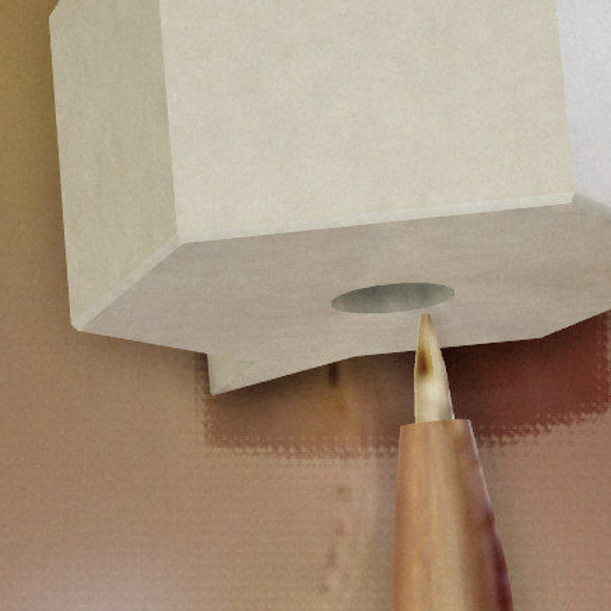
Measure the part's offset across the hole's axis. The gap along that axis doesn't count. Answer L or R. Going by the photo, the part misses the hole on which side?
R

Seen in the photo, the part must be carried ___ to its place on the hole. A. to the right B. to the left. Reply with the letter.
B

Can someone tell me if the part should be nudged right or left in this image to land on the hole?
It should be nudged left.

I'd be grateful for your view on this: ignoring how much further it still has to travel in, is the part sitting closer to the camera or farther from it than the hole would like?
closer

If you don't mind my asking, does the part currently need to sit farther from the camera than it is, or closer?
farther

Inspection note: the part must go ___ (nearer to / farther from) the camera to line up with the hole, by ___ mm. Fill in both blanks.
Farther from, 6.2 mm

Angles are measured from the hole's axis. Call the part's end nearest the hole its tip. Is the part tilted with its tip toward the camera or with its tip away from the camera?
It's tilted 4° with its tip toward the camera.

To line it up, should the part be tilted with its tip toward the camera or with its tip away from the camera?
Tilt it 4° with its tip away from the camera.
